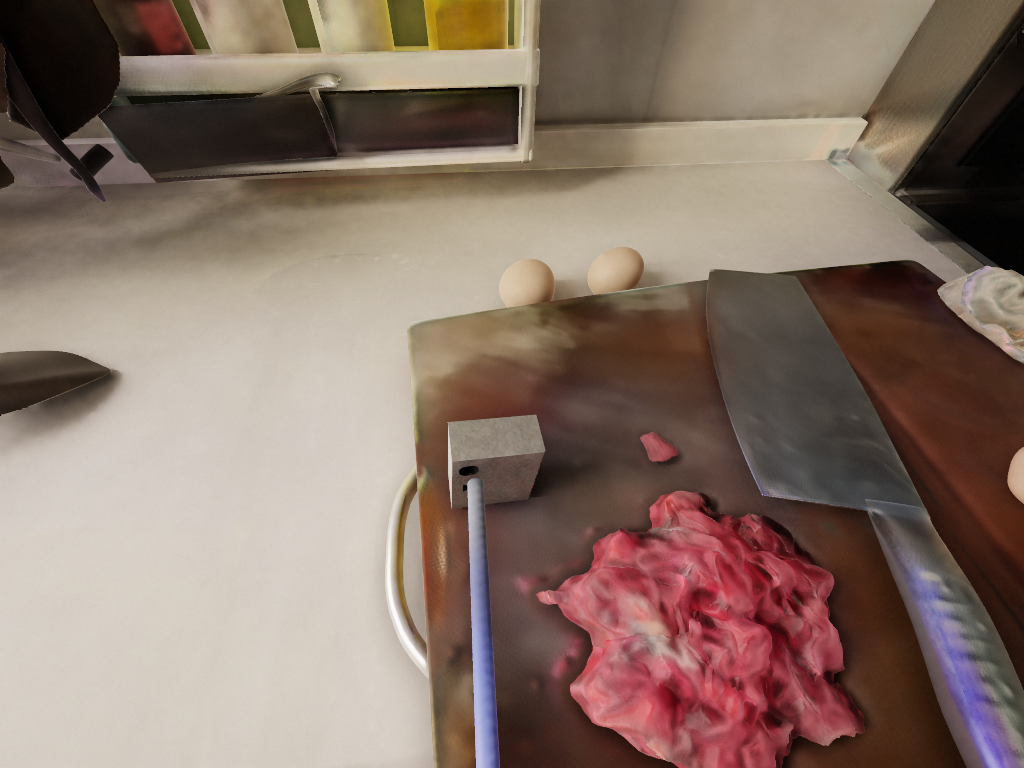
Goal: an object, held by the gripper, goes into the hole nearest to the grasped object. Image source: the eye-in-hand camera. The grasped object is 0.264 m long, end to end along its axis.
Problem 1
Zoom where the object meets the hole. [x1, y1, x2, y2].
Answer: [410, 450, 510, 550]
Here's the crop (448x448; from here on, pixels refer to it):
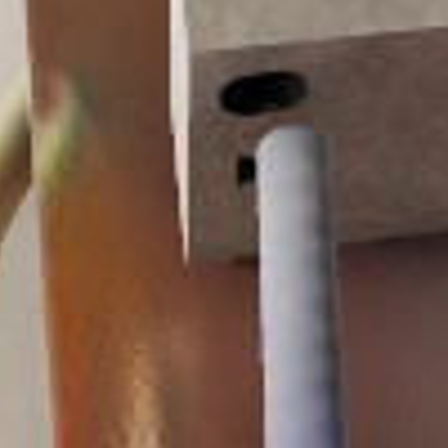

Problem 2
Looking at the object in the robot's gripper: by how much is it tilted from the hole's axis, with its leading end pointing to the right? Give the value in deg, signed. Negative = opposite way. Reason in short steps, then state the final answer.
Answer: Leading end at (293, 140)
20 mm back along its center line: (301, 333)
If it were straight, that would be at (320, 343)
The difference has a component of 17.6 px to the left
At about 11.22 px/mm, that's 17.6 / 11.22 = 1.6 mm
Its back end leans asin(1.6 / 20) = 5° that way, so its leading end points to the right
=> 5

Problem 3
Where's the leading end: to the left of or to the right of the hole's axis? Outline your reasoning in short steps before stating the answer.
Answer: Leading end at (293, 140), hole at (263, 93)
Gap along the axis ≈ 6.3 mm
Pushed straight in, it lands at (285, 82)
Its miss has a component of 23.2 px to the right
Scale that way ≈ 10.16 px/mm
Offset = 23.2 / 10.16 = 2.3 mm
=> right

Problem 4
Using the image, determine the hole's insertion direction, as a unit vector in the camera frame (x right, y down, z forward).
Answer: [-0.18, -0.78, 0.60]

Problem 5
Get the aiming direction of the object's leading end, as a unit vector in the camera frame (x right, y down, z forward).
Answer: [-0.10, -0.69, 0.71]
